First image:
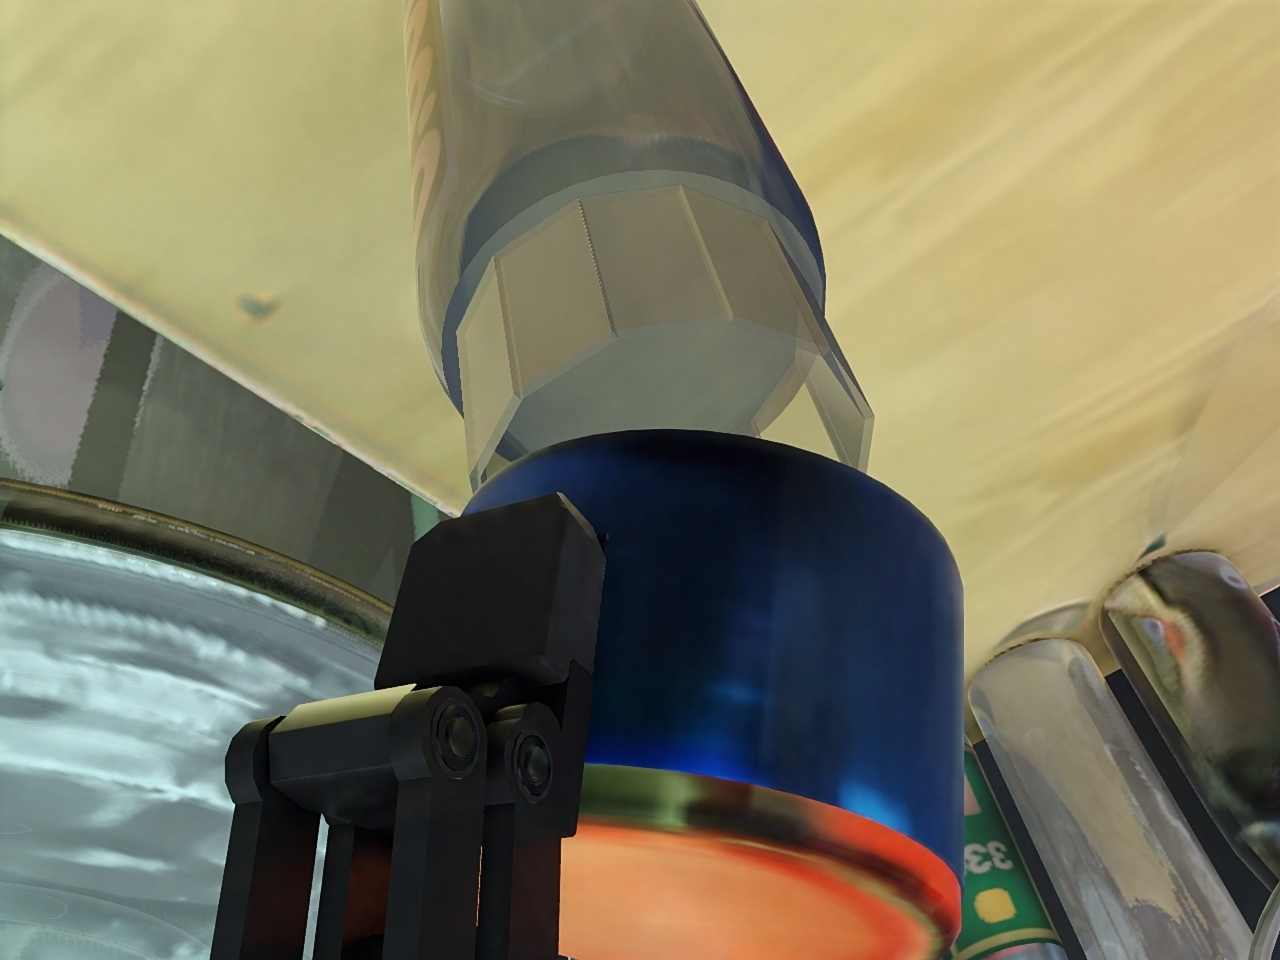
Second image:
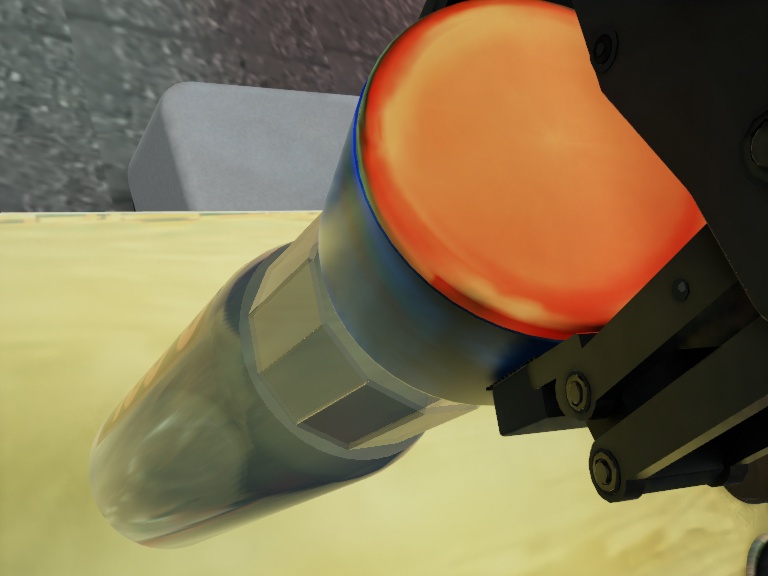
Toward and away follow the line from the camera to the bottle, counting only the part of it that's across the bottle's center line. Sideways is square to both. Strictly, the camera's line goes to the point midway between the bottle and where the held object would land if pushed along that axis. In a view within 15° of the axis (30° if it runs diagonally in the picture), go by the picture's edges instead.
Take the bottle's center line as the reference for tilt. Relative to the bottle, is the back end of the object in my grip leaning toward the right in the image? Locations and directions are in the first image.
No
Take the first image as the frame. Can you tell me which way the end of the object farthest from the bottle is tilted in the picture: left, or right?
Left
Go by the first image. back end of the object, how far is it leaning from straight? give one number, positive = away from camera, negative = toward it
+7.0°
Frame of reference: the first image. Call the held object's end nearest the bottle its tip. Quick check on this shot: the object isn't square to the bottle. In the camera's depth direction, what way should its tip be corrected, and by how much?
Away from the camera, 7.0°
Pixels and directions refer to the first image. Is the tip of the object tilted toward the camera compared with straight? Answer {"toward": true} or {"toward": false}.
{"toward": true}
